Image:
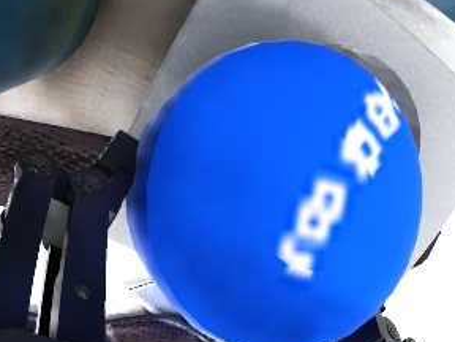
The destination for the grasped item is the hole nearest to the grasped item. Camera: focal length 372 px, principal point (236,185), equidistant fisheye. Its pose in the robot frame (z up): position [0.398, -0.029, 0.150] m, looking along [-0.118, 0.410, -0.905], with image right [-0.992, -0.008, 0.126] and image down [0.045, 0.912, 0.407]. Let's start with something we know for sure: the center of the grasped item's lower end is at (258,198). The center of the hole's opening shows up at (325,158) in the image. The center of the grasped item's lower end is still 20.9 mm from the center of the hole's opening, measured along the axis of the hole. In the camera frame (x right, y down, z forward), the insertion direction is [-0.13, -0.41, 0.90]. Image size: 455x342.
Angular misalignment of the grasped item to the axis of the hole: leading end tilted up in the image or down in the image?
Down

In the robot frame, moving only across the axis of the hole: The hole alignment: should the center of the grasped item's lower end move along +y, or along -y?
-y

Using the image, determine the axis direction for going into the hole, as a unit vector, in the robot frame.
[0.00, 0.00, -1.00]

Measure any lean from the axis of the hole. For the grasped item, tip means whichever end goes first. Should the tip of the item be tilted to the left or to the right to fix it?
The tip should be tilted to the right.

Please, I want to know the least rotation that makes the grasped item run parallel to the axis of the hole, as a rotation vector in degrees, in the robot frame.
[-23, 14, 0]

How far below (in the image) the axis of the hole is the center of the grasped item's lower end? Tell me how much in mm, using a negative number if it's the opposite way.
3

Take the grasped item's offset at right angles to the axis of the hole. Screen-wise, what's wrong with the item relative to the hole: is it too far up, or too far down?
It's too far down on the screen.

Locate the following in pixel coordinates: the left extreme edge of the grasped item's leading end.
(124,208)

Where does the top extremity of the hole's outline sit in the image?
(333,42)

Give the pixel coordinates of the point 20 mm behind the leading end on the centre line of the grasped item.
(293,202)

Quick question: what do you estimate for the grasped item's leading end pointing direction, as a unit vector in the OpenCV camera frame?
[-0.35, -0.01, 0.94]

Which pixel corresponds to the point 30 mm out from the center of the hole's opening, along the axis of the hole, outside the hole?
(361,196)

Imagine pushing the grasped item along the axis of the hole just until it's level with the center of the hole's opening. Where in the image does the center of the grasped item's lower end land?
(247,170)

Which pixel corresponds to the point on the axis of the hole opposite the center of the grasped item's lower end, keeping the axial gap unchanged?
(349,183)
